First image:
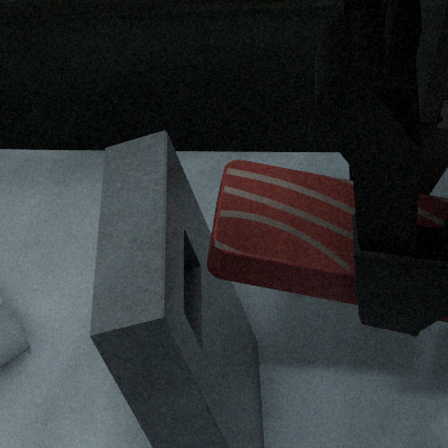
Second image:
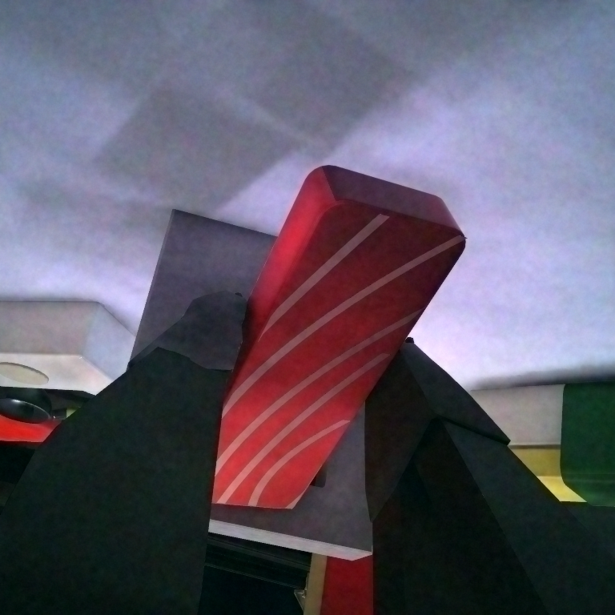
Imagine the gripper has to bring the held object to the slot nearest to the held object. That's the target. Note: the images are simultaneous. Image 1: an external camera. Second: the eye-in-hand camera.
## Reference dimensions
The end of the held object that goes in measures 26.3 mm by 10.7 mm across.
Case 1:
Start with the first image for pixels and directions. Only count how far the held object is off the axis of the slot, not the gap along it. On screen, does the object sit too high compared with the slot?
Yes
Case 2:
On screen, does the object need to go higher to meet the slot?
No
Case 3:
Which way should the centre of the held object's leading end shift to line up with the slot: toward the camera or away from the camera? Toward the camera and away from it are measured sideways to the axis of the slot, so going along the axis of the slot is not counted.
Away
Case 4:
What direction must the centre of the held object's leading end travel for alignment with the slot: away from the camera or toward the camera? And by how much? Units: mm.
1 mm away
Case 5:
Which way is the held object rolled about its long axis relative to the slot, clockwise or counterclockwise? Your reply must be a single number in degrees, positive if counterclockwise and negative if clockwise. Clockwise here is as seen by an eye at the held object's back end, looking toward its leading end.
12
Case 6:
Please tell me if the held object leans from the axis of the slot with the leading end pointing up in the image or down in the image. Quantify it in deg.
25° up
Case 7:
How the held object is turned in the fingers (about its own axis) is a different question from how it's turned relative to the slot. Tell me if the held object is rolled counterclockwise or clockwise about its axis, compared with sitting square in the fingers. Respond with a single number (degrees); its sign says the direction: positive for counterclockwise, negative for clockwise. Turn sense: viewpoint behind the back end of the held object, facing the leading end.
11
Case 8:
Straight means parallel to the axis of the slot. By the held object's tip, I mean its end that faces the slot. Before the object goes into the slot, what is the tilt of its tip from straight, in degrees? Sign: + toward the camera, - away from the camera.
+13°
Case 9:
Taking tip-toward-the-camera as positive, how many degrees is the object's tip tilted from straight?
13 degrees
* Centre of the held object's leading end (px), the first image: [215, 216]
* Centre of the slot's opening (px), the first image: [192, 288]
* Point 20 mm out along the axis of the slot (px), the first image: [278, 266]
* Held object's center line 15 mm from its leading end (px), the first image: [281, 228]
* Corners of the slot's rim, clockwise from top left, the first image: [183, 227], [201, 266], [202, 351], [183, 312]
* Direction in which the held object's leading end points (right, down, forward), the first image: [-0.98, -0.19, 0.04]
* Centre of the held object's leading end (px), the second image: [233, 485]
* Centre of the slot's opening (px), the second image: [270, 449]
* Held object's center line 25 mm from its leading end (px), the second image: [277, 407]
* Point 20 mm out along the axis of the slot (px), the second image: [290, 427]
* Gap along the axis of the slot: 9 mm
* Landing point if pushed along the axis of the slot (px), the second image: [227, 492]
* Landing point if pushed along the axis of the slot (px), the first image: [175, 226]
